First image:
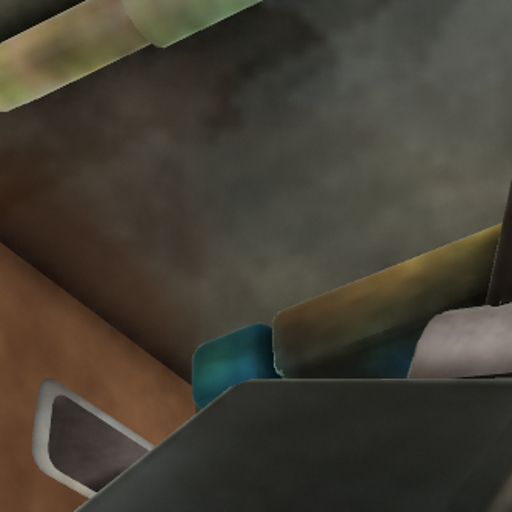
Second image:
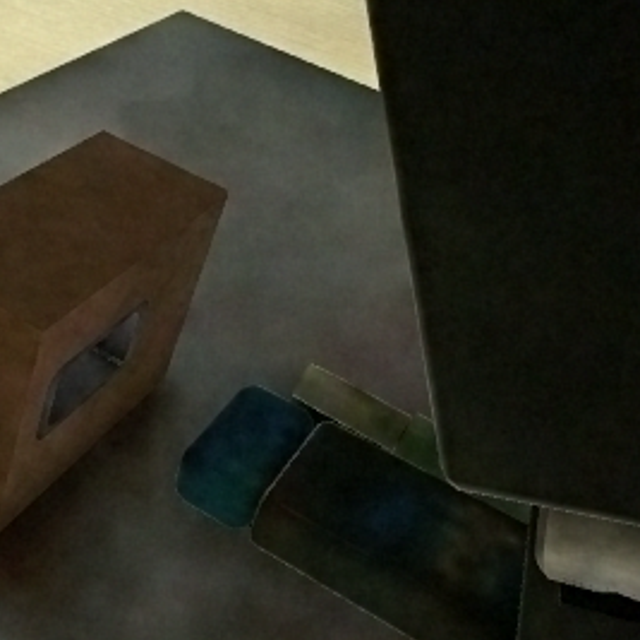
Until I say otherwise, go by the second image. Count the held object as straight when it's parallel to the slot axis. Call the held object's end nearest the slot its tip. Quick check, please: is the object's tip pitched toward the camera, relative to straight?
No

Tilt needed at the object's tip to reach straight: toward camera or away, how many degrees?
Toward, 1.8°
